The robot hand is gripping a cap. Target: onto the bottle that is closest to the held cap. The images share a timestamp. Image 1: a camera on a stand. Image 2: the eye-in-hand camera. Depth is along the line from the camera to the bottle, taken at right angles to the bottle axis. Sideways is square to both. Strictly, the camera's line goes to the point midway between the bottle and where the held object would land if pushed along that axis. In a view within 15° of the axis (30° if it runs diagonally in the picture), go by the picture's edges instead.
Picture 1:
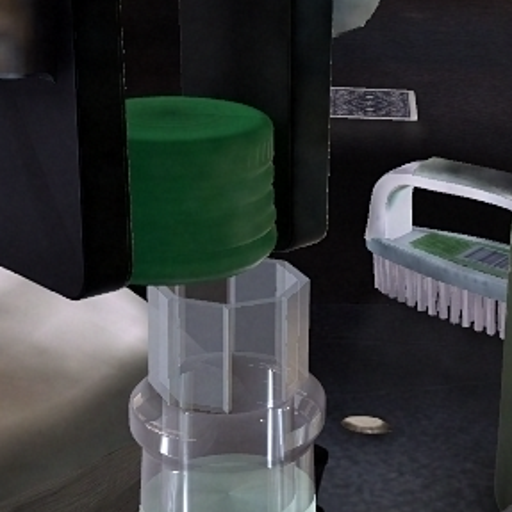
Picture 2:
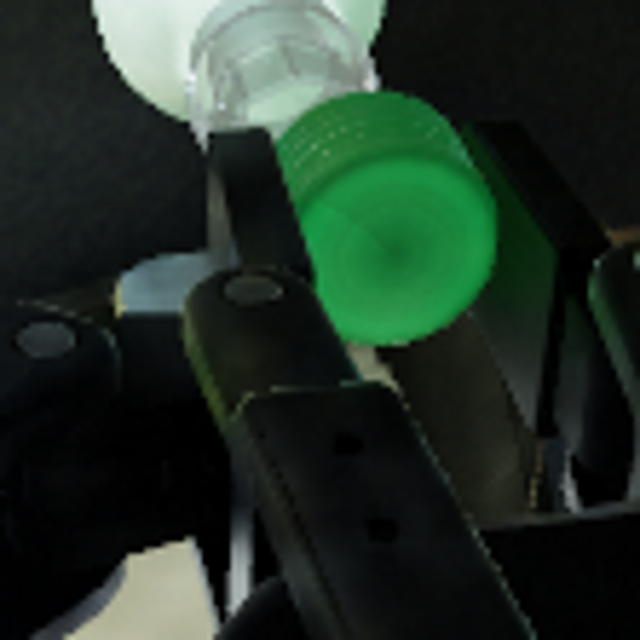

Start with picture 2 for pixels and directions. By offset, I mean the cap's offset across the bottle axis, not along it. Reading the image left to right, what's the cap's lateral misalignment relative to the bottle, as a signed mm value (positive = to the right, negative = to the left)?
+4.9 mm
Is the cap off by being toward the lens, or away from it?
Away from the lens, 5.1 mm.
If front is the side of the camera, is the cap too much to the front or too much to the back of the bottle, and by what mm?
Too much to the back, 5.1 mm.
